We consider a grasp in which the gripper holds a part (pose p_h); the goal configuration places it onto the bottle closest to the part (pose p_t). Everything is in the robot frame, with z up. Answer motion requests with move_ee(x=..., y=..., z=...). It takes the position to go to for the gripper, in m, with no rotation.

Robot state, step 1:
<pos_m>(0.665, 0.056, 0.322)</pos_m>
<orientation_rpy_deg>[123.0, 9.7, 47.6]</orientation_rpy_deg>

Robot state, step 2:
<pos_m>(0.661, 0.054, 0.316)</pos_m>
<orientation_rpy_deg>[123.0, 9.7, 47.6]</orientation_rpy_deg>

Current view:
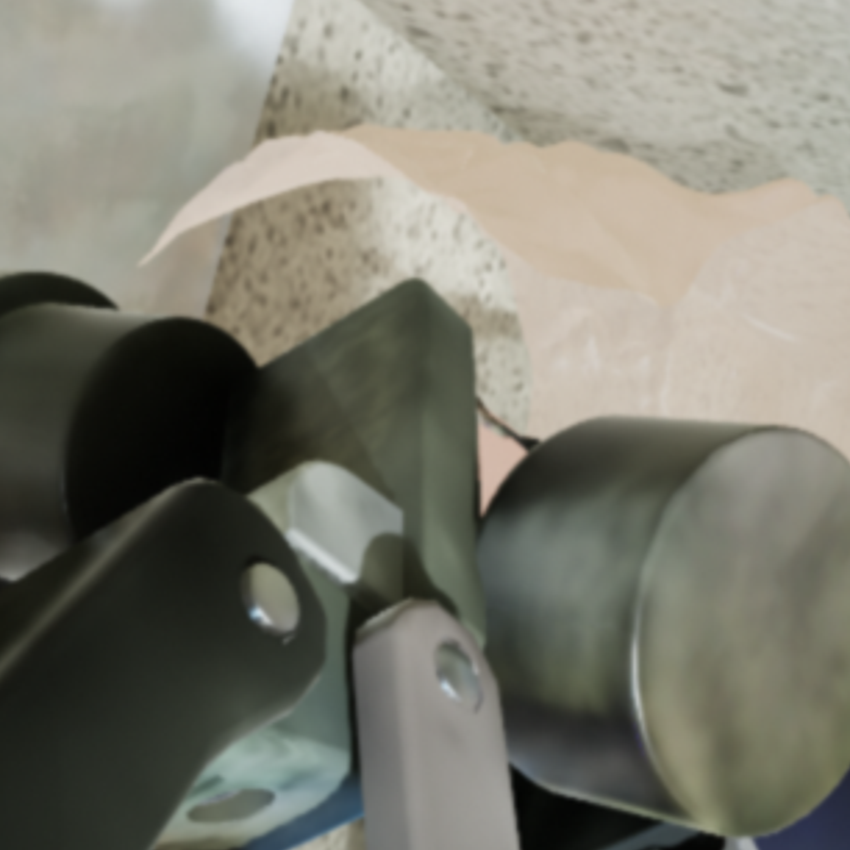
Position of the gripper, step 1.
(0.665, 0.056, 0.322)

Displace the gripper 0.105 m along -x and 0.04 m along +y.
move_ee(x=0.556, y=0.094, z=0.316)
